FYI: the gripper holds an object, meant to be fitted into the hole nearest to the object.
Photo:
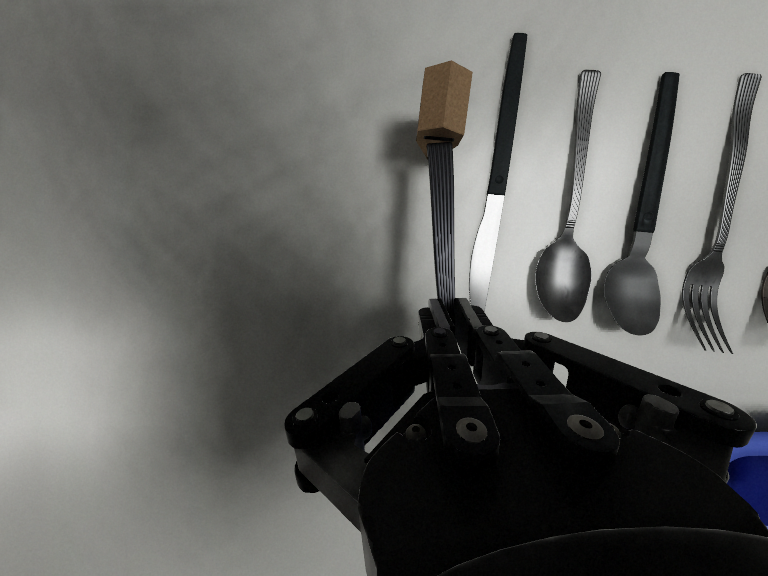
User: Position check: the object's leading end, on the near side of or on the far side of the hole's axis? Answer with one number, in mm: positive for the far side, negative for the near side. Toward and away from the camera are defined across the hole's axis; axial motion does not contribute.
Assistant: 0
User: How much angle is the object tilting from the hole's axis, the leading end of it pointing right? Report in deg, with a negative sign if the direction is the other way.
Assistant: -9
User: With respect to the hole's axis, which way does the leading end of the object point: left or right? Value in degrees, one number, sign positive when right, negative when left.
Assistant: -9
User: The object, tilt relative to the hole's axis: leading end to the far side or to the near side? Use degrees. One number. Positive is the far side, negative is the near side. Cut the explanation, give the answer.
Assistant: 9
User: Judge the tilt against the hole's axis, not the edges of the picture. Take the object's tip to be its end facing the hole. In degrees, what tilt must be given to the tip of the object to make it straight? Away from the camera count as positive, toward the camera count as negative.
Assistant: -9°
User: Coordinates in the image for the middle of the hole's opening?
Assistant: [438, 138]
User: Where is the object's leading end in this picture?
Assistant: [439, 142]
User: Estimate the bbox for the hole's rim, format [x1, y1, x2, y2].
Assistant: [424, 136, 453, 141]
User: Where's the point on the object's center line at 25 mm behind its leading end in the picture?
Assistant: [440, 183]
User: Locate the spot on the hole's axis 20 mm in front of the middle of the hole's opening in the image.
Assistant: [434, 172]
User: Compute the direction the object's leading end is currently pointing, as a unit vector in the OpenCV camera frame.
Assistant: [-0.03, -1.00, 0.06]
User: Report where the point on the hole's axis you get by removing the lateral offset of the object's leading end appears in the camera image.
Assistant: [438, 142]
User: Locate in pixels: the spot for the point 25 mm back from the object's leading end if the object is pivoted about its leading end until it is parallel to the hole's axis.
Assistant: [433, 185]
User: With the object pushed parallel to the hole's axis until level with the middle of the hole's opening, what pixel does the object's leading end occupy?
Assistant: [439, 138]
